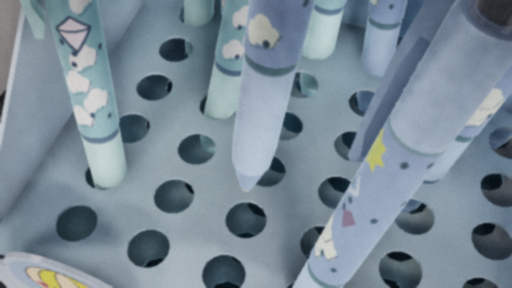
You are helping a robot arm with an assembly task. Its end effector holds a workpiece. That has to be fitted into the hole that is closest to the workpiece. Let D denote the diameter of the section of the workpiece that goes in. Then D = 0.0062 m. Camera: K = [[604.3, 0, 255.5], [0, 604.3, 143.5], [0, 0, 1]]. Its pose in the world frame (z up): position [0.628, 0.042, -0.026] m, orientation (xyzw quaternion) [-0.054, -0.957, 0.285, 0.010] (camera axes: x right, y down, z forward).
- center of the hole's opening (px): (245, 219)
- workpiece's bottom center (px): (246, 188)
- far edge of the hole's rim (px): (244, 200)
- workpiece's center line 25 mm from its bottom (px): (256, 132)
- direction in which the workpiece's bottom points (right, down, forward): [-0.11, 0.56, 0.82]
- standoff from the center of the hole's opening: 18 mm
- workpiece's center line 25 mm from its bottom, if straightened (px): (243, 133)
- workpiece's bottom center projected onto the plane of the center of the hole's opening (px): (247, 219)
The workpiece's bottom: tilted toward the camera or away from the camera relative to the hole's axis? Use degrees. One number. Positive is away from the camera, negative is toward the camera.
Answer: -1
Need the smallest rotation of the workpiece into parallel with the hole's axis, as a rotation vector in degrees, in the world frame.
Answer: [0, 7, 0]
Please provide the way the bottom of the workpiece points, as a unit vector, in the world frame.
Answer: [0.12, 0.00, -0.99]
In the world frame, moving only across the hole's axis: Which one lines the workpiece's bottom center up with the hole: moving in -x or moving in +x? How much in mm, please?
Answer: 0 mm
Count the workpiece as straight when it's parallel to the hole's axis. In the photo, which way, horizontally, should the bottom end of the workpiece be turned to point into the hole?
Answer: Right
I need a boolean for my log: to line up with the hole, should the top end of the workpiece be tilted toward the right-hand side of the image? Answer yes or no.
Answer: no
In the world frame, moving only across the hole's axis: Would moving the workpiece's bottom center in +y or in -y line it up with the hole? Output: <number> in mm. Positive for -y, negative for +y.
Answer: 0
